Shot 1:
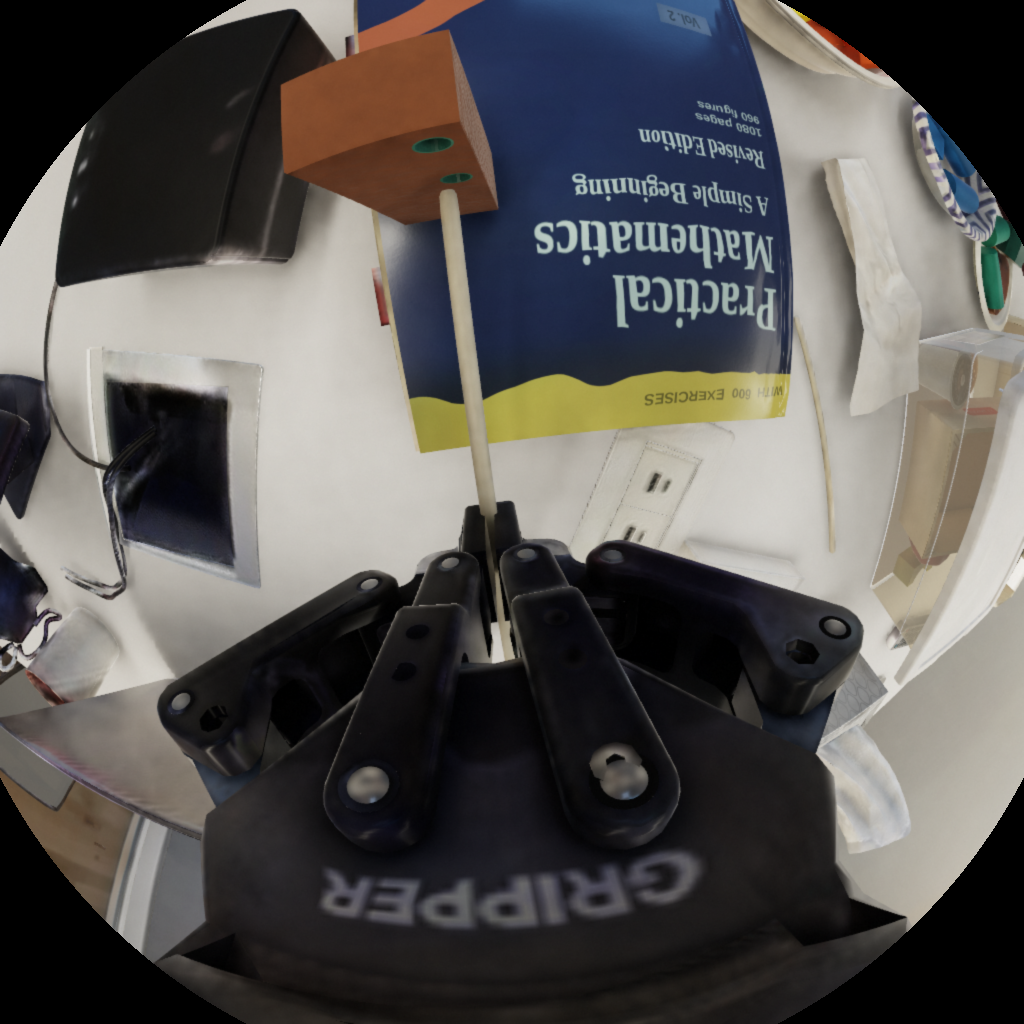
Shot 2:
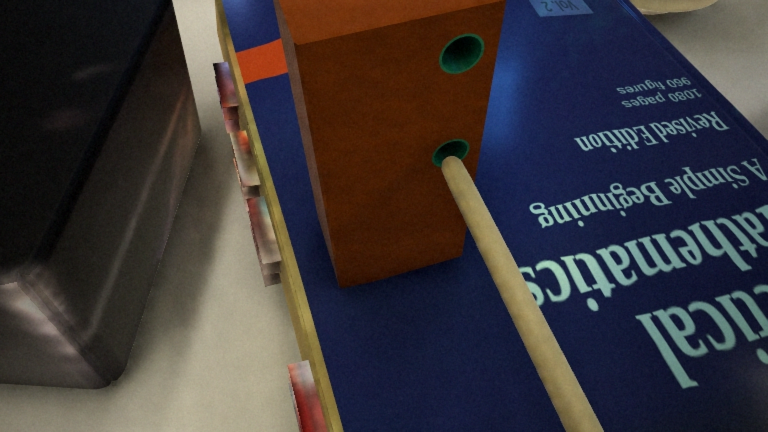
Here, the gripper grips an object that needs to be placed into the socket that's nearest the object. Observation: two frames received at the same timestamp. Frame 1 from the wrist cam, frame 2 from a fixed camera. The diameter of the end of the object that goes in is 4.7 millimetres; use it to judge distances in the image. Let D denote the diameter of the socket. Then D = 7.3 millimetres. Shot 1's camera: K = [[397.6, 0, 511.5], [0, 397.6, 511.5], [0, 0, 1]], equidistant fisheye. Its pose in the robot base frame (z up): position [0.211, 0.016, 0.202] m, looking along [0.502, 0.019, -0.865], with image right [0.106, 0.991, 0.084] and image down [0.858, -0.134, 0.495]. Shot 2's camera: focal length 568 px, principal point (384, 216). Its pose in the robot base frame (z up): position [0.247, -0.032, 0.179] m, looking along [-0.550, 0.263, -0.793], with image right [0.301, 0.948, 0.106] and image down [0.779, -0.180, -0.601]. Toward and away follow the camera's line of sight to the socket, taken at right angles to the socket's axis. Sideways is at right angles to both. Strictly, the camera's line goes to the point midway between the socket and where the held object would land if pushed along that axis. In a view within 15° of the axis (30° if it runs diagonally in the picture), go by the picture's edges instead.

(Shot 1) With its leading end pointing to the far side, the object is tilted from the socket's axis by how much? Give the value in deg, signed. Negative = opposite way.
1
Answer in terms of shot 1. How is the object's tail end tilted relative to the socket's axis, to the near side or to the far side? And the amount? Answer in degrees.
1° to the near side
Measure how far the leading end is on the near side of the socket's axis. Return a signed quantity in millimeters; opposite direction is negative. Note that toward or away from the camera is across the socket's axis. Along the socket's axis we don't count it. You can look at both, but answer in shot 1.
2.5
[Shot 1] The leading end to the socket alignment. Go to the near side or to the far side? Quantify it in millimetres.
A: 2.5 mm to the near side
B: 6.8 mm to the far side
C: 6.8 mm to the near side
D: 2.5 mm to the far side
D
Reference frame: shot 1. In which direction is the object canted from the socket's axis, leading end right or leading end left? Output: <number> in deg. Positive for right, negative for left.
1
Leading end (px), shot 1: (447, 191)
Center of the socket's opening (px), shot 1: (456, 178)
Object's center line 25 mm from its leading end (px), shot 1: (457, 281)
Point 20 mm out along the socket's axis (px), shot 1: (465, 247)
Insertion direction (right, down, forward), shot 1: [-0.11, -0.86, -0.50]
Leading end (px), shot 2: (449, 161)
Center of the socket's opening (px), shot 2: (450, 153)
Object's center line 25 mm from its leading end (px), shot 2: (500, 263)
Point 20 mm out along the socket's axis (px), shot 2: (488, 228)
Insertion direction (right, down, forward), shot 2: [-0.30, -0.78, 0.55]
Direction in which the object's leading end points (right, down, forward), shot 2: [-0.29, -0.77, 0.57]
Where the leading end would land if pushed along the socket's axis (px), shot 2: (441, 146)
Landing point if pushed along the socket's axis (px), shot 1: (445, 176)
